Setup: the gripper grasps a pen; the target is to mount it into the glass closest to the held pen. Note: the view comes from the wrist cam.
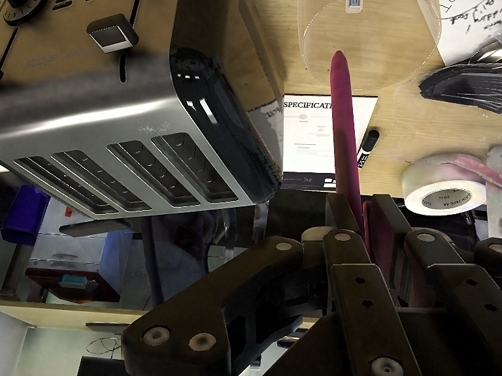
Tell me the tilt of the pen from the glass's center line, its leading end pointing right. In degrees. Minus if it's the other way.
0
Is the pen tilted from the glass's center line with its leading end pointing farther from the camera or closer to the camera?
Closer
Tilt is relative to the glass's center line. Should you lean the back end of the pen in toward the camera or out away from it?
toward
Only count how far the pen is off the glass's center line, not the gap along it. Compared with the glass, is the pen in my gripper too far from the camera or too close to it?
It's too close to the camera.
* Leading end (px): (338, 51)
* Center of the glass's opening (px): (368, 45)
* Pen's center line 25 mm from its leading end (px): (341, 88)
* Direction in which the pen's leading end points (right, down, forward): [0.04, -0.89, 0.45]
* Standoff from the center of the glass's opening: 21.6 mm
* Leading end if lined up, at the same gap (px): (371, 73)
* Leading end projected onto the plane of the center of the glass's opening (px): (336, 22)
